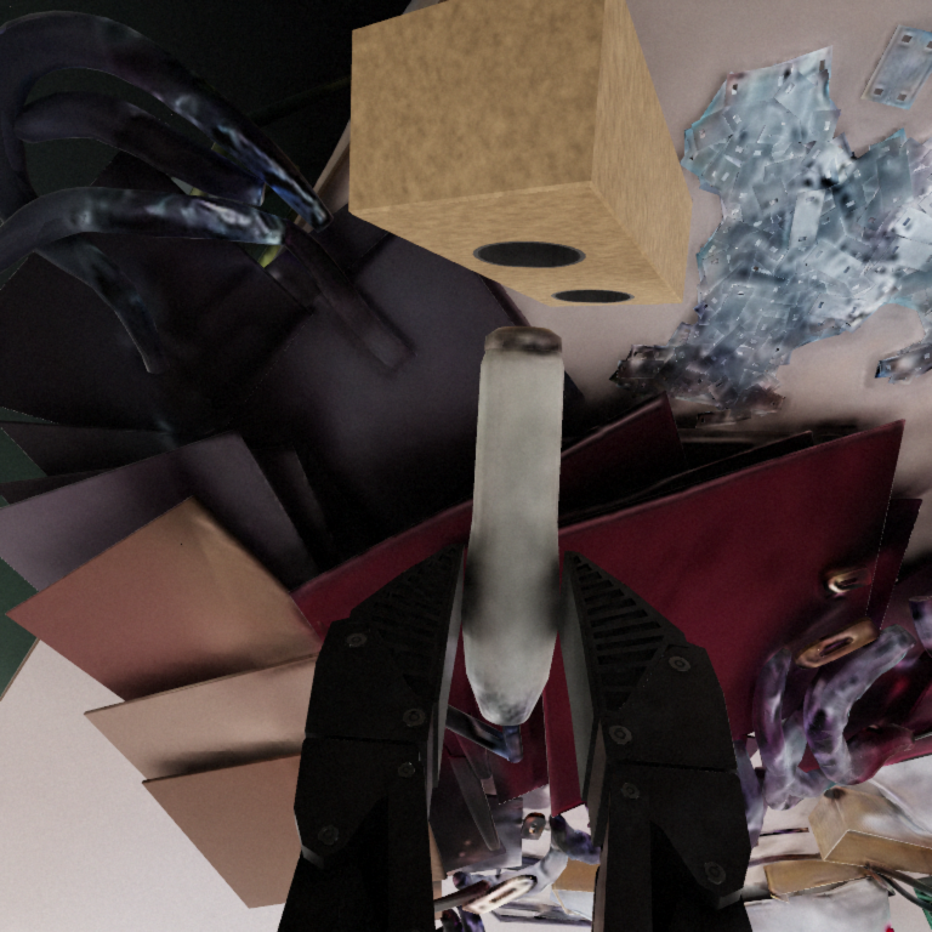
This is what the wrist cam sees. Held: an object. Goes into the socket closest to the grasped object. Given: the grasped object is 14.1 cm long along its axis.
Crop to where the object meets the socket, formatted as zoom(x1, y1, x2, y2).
zoom(320, 180, 790, 650)
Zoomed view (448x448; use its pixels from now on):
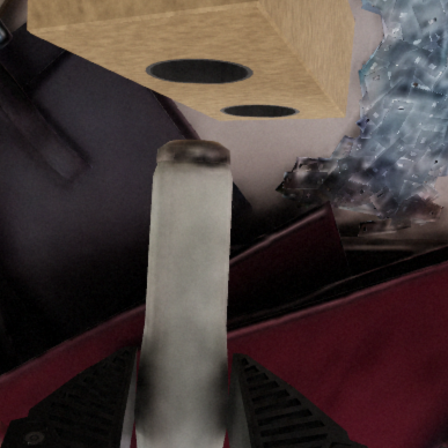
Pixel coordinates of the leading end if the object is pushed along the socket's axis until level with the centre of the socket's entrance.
(198, 77)
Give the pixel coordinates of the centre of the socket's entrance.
(198, 72)
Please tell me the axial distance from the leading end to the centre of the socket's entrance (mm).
19.8
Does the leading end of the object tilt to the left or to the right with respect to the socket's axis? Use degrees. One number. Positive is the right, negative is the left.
-1
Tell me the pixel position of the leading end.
(194, 142)
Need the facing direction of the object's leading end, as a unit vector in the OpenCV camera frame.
[0.04, -0.99, -0.12]
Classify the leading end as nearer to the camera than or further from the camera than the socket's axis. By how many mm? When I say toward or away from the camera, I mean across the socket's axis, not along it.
6.6 mm further
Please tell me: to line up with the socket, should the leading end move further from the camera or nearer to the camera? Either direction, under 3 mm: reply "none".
Nearer
